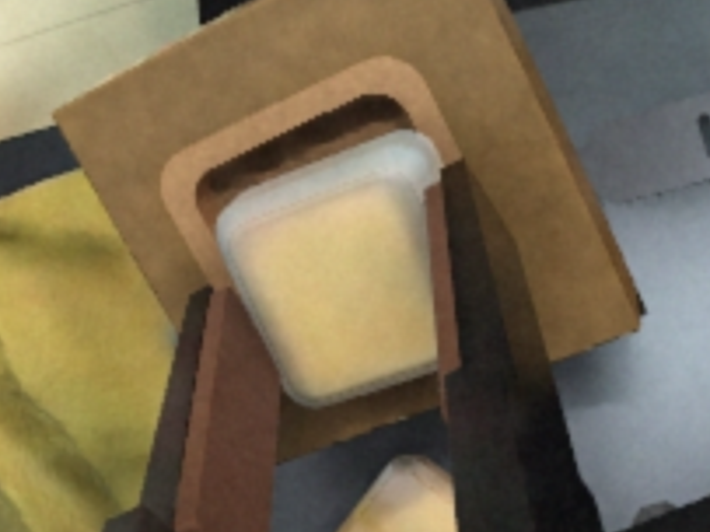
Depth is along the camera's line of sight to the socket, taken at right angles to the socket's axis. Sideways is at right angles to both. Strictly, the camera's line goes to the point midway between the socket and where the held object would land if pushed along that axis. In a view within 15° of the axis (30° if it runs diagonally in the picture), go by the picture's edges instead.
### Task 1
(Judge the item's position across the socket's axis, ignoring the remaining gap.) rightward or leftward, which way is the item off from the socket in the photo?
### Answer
rightward

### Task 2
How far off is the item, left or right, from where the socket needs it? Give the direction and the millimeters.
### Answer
5.0 mm right

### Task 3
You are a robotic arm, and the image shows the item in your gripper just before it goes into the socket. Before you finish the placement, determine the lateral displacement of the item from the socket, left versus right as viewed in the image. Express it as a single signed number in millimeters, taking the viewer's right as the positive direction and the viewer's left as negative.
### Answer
+5.0 mm

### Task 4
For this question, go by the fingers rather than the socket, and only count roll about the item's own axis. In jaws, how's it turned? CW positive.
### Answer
+6°

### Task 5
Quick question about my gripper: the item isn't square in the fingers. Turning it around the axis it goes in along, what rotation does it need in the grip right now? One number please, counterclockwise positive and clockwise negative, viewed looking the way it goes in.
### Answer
6°

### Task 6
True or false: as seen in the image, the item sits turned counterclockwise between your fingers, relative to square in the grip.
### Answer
False

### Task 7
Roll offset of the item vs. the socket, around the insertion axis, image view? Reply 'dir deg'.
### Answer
cw 4

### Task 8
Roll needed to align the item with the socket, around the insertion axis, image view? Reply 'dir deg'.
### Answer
ccw 4

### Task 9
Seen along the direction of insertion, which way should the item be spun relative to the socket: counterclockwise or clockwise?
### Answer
It should be spun counterclockwise.

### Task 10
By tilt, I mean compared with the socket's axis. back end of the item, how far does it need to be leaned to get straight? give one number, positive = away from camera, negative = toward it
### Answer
+4°

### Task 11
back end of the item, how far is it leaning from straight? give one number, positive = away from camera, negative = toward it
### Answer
-4°

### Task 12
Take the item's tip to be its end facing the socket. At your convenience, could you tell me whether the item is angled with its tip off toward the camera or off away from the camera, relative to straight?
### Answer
Away
